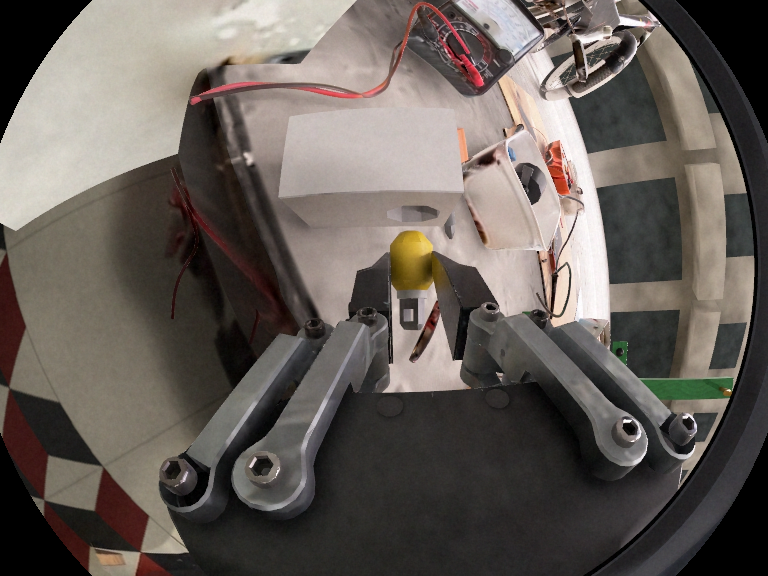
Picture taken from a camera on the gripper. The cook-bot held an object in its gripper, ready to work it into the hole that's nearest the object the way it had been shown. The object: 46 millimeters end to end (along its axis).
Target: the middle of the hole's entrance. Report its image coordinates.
[413, 214]
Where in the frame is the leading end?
[410, 233]
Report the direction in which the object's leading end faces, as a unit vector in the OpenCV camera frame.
[-0.01, -1.00, 0.07]
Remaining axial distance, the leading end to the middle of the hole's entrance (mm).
9.0 mm
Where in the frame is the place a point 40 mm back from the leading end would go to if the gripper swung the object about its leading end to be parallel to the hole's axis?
[411, 316]
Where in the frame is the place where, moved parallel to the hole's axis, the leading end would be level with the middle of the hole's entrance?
[410, 215]
